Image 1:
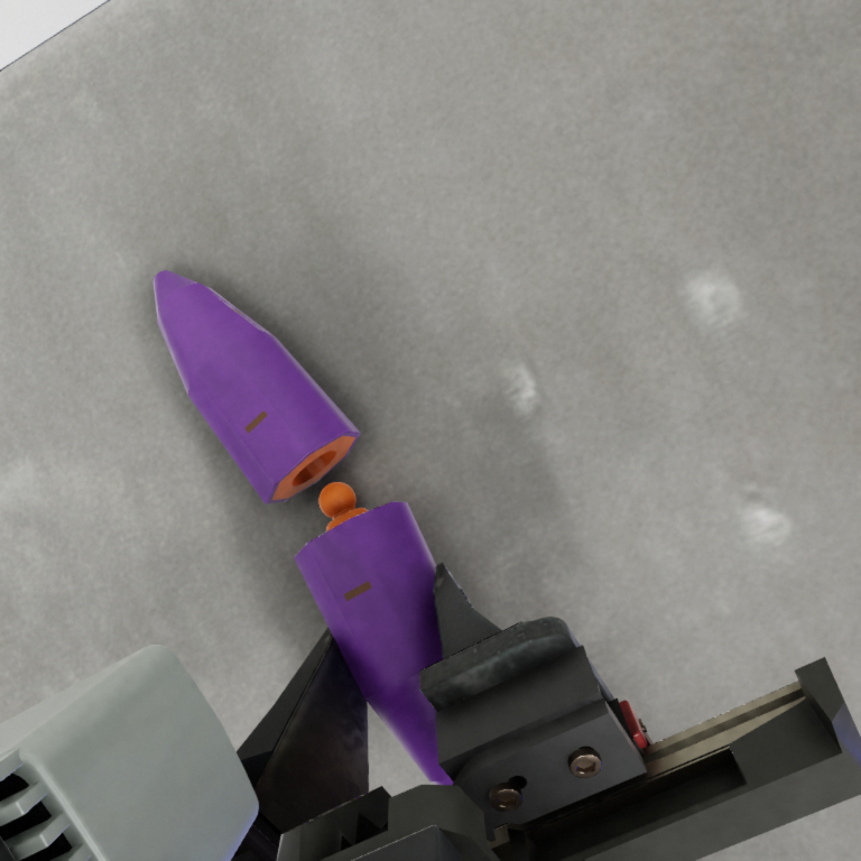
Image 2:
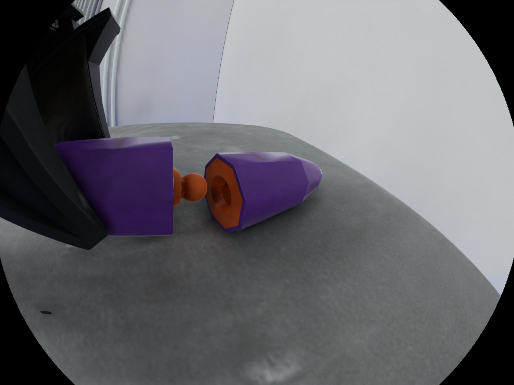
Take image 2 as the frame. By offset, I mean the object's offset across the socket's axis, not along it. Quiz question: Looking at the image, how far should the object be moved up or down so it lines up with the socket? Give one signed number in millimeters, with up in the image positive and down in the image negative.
-4.2 mm

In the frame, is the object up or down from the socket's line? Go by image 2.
It's up from the line in the frame.

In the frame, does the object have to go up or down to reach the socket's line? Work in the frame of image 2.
It has to go down in the frame.

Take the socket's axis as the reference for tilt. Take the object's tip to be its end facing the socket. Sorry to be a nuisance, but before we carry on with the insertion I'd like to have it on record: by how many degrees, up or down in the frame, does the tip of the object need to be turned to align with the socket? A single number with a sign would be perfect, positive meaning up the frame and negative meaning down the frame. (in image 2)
+10.9°

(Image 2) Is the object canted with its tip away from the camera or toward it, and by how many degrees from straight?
Tip toward the camera, 6.6°

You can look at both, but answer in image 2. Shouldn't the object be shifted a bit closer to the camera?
No
